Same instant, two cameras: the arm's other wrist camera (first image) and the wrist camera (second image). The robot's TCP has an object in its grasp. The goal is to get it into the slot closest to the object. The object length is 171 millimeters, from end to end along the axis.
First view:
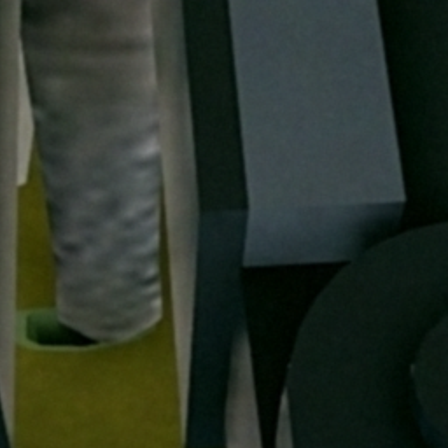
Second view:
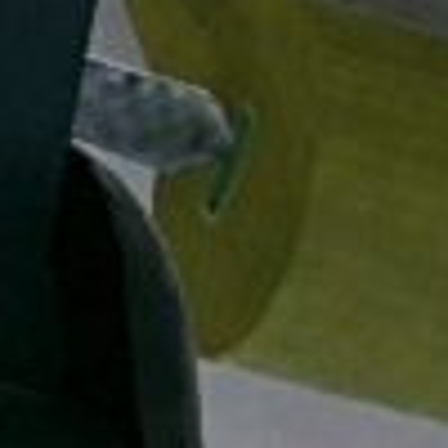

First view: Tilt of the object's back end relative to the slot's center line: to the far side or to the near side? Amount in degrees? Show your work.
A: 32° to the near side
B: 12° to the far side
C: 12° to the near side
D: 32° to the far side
If it were straight, the object would be seen about 32° from end-on
It's seen about 20° from end-on
Its back end leans 32 - 20 = 12° to the near side, so its leading end points to the far side
So: C
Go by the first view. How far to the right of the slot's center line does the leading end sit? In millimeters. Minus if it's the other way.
2.3
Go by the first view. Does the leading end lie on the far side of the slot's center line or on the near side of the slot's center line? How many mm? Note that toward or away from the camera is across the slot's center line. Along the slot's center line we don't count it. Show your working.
The first view: leading end at [110, 334], slot at [83, 327]
The second view: leading end at [225, 147], slot at [229, 165]
Let g be the gap along the axis, d the offset away from the first view's camera, and s the offset to the right in the first view
s ≈ 2.3 mm
In the first view it looks -1.4 mm out along the axis: 0.54 g + 0.84 d - 0.01 s = -1.4
In the second view it looks 0.7 mm out along the axis: 0.91 g + 0.4 d - 0.07 s = 0.7
Solving: g = 2.3 mm, d = -3.1 mm
So: 3.1 mm to the near side
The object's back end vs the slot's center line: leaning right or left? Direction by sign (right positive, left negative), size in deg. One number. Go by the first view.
5
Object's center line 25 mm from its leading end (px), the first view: [105, 229]
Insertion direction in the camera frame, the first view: [0.15, 0.52, 0.84]
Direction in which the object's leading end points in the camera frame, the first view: [0.01, 0.36, 0.93]
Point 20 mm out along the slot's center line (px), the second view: [52, 115]
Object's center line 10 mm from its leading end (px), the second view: [148, 120]
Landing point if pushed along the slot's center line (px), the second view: [246, 152]
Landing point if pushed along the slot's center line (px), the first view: [114, 346]
